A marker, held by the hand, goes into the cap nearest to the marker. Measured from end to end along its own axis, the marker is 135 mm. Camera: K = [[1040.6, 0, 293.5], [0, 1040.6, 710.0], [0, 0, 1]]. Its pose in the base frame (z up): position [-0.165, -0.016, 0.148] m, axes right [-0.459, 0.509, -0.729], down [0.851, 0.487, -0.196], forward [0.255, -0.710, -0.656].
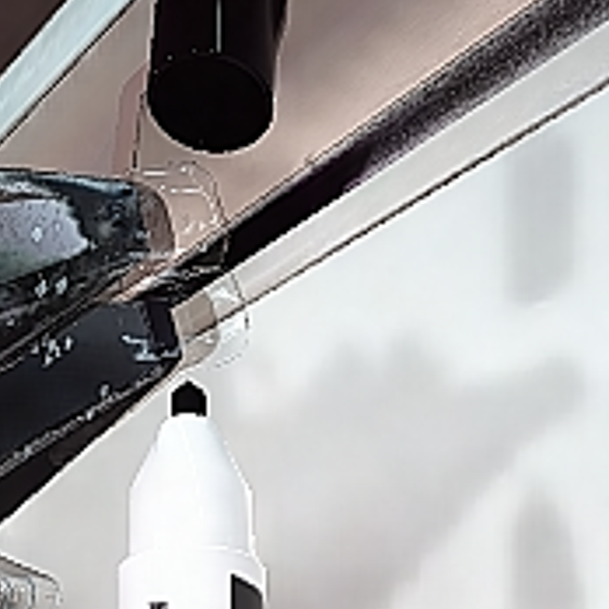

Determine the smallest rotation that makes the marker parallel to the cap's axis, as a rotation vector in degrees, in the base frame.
[3, -3, -3]
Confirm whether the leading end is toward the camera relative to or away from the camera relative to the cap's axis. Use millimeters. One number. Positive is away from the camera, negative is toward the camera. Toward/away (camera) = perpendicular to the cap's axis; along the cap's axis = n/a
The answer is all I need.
2.1
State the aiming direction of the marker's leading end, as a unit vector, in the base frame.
[-0.75, -0.66, 0.07]
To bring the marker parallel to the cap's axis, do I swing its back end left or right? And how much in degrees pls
left, 5.1 degrees
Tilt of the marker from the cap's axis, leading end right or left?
left
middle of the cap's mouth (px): (210, 105)
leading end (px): (188, 379)
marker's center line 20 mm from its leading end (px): (191, 546)
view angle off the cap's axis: 46.2 degrees
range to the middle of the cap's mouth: 14.3 cm
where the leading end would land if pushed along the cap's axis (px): (209, 119)
